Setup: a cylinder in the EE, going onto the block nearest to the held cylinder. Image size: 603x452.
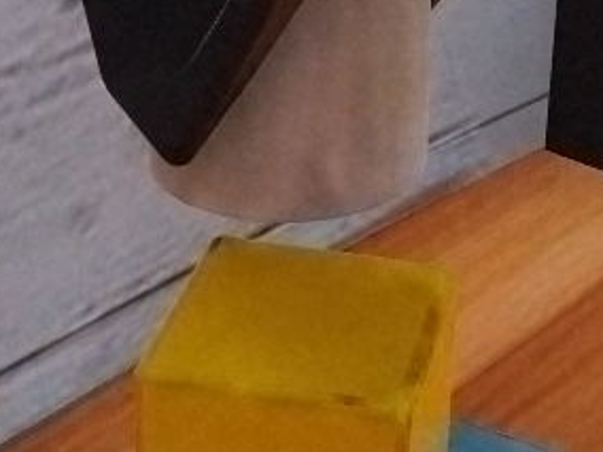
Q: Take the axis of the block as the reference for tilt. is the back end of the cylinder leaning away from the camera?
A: yes
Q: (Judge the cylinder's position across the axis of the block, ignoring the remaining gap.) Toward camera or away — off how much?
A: 1.4 mm away from the camera.
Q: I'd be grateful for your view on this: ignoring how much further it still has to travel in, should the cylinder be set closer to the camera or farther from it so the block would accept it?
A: closer
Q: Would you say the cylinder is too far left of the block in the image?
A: Yes
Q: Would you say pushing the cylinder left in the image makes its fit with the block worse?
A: Yes
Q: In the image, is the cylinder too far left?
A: Yes
